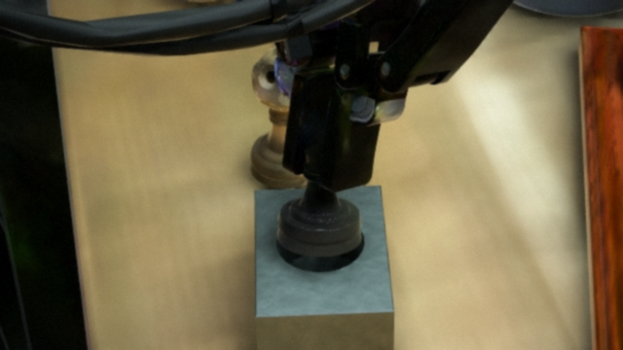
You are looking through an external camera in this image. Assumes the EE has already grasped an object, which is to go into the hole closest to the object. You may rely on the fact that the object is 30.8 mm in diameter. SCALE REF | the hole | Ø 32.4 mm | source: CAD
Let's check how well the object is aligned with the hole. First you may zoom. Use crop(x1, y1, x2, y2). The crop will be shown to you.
crop(220, 90, 460, 330)
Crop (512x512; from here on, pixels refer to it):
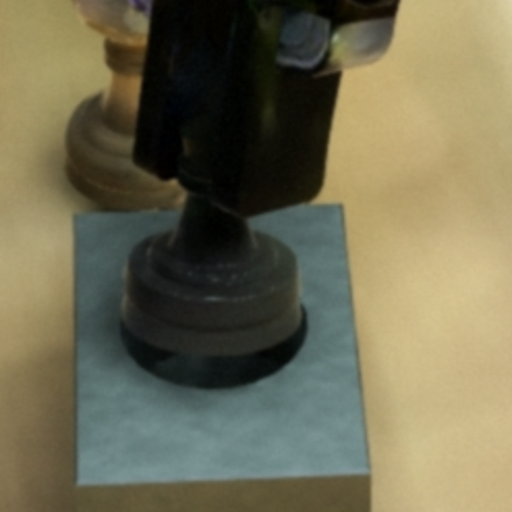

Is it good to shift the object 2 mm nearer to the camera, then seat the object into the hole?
Not yet. That move goes the wrong way. Swing the object's upper end 2.4° to the left and 14.5° nearer to the camera, pivoting on its lower end. Move the object 2 mm further from the camera. Then slide it straight in.
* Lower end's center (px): (211, 313)
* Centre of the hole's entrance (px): (213, 324)
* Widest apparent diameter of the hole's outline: 188 px
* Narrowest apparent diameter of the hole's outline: 127 px
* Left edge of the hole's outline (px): (119, 326)
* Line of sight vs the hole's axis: 47.6°
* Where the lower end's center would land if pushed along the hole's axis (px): (211, 330)
